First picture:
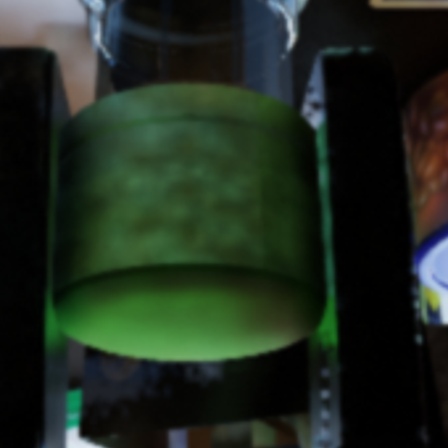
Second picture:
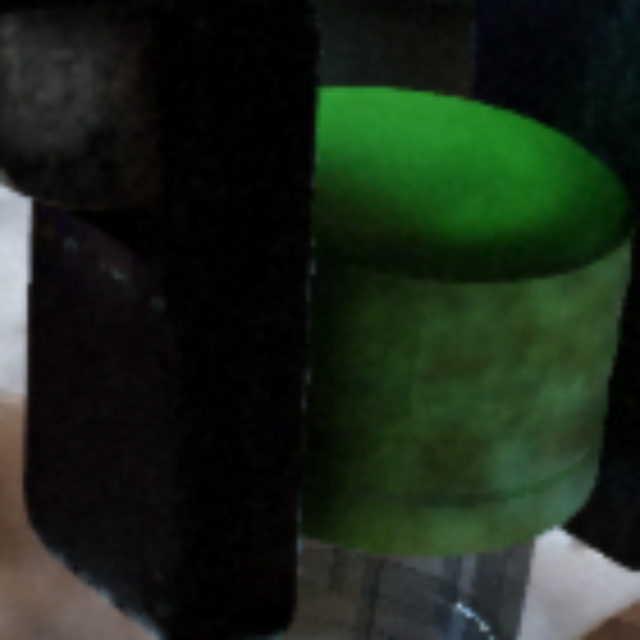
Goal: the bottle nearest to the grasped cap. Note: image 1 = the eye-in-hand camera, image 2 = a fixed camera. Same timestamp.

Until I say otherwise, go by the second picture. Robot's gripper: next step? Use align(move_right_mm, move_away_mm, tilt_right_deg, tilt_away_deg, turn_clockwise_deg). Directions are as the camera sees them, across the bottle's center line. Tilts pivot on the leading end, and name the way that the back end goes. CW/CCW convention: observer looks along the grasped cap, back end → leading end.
align(-0.2, -0.1, 1, 1, 0)
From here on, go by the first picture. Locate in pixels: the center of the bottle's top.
(190, 131)
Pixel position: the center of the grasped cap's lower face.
(188, 151)
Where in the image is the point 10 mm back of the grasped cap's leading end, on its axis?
(188, 244)
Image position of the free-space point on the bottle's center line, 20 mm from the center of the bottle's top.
(187, 321)
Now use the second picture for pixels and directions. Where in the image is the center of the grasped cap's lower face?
(378, 444)
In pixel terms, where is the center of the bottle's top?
(370, 477)
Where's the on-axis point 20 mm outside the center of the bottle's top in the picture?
(419, 173)
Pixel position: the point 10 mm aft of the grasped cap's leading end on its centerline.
(400, 294)
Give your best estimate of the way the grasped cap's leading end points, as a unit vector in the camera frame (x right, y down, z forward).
[-0.10, 0.93, 0.36]
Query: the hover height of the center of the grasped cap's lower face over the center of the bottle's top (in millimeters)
2.2
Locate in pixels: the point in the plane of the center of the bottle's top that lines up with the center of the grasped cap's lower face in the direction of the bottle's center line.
(373, 477)
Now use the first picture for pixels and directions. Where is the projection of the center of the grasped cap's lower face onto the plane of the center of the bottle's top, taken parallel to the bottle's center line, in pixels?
(188, 131)
